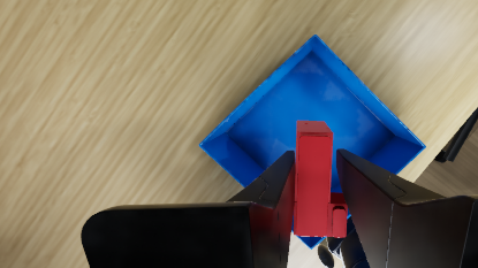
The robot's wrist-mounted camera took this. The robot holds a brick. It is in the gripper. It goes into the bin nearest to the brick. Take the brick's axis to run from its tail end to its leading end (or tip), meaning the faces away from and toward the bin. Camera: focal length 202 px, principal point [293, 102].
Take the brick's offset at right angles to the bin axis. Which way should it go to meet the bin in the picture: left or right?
Right
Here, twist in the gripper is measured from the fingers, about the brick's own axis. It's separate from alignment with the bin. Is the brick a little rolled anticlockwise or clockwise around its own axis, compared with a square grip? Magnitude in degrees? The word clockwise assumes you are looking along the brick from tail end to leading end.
Clockwise, 3°
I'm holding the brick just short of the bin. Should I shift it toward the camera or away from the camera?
I should shift it toward the camera.
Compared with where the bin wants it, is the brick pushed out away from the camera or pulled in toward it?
Pushed out
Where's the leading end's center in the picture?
[308, 161]
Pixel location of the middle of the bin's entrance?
[312, 145]
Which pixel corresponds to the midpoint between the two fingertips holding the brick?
[311, 159]
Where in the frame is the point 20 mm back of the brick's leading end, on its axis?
[311, 176]
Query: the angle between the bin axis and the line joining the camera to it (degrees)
17°
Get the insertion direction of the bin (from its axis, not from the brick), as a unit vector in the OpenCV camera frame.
[0.00, -0.07, 1.00]
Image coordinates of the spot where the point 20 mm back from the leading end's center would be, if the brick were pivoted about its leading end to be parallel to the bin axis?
[311, 175]
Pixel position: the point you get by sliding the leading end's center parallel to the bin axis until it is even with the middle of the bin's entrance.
[306, 150]
